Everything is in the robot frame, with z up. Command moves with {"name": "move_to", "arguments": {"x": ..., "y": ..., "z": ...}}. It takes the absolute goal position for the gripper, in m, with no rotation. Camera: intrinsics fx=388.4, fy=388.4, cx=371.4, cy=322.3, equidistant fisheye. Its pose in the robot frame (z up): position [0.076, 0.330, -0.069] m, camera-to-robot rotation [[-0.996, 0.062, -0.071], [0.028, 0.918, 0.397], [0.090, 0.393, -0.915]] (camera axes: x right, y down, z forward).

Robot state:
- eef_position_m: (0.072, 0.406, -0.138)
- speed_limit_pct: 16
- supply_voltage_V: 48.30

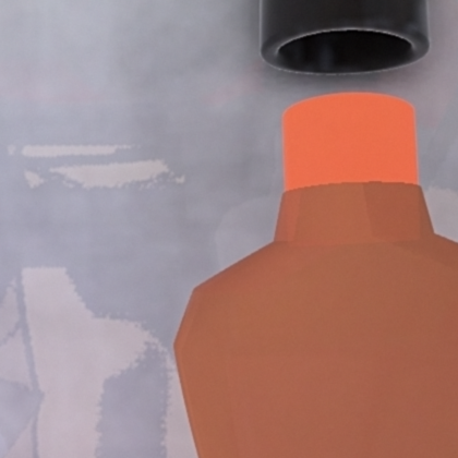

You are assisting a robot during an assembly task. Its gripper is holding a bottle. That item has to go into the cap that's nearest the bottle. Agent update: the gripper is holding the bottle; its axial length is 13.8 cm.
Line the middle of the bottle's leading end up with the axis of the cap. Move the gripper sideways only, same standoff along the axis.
{"name": "move_to", "arguments": {"x": 0.072, "y": 0.406, "z": -0.140}}
